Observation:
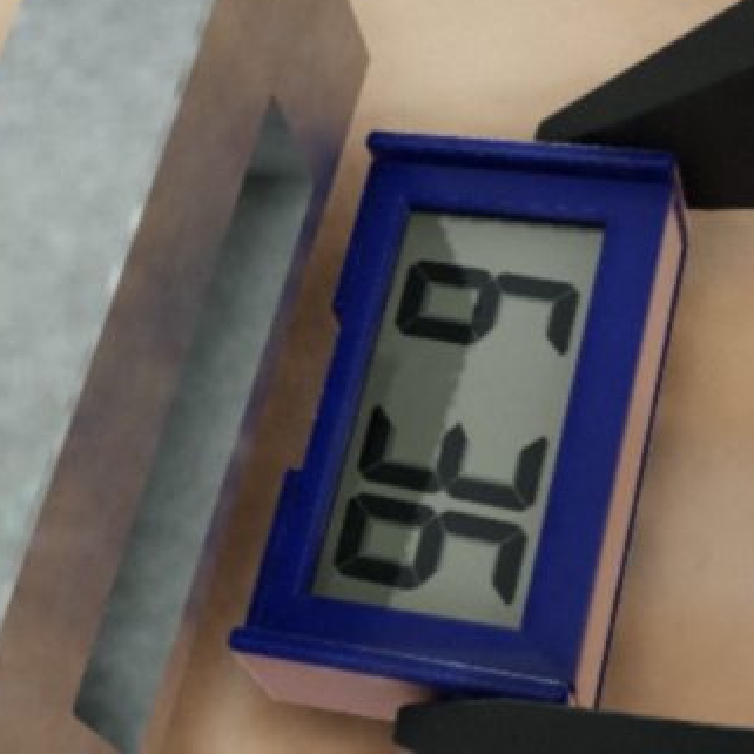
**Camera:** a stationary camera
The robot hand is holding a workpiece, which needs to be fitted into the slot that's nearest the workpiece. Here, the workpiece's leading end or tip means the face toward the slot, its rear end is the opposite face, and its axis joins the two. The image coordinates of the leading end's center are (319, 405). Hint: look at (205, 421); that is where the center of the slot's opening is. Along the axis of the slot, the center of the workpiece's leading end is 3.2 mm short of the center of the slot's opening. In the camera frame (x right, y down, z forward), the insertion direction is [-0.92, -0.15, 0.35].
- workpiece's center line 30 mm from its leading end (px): (593, 440)

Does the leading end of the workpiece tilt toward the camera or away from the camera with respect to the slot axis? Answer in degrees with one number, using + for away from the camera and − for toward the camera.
2

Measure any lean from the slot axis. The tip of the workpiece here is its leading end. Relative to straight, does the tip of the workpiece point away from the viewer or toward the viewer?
away

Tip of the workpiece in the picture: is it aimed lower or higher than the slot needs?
lower

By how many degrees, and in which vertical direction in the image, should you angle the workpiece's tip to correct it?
3° up

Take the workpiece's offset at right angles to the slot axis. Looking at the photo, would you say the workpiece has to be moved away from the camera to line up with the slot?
No

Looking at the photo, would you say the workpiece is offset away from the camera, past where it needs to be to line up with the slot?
Yes

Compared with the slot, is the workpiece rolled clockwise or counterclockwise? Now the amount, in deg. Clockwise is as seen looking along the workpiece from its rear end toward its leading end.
clockwise, 3°
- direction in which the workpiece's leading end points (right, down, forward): [-0.92, -0.09, 0.38]
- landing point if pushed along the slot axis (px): (291, 399)
